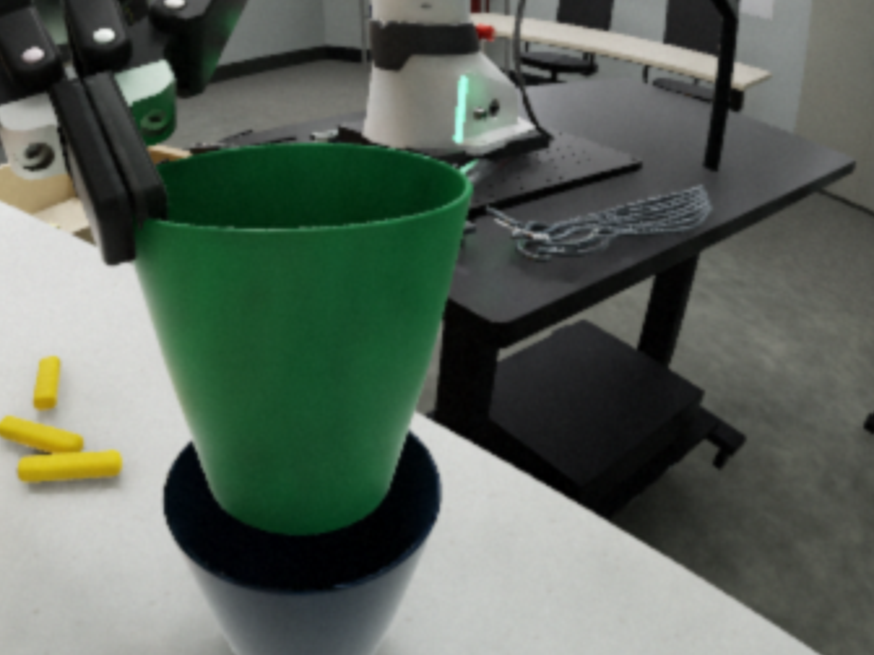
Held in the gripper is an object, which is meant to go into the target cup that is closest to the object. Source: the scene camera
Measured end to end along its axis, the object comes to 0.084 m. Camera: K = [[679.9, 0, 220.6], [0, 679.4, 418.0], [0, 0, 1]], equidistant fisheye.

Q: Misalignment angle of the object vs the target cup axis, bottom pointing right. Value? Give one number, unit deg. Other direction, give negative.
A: -1

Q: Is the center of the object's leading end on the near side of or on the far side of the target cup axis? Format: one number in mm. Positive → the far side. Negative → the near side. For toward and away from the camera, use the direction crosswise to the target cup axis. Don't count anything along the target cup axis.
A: 0

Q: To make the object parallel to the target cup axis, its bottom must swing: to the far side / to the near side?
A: far side

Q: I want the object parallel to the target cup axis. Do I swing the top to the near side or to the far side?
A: near side

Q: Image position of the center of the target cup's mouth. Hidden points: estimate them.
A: [302, 481]

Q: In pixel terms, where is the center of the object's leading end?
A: [299, 472]

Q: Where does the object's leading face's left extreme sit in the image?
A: [207, 474]

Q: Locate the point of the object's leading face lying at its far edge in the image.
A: [297, 420]

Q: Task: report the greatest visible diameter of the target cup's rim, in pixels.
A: 267 px

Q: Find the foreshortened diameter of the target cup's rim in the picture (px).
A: 188 px

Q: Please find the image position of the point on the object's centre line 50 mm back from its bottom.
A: [295, 309]

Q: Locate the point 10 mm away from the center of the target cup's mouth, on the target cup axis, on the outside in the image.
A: [301, 455]

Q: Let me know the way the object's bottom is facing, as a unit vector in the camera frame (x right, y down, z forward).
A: [0.08, 0.83, 0.56]

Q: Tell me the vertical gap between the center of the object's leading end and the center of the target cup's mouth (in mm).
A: 3 mm

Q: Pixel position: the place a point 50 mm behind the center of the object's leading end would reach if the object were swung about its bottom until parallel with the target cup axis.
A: [292, 317]

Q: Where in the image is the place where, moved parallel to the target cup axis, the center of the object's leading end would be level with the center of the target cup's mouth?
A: [300, 480]
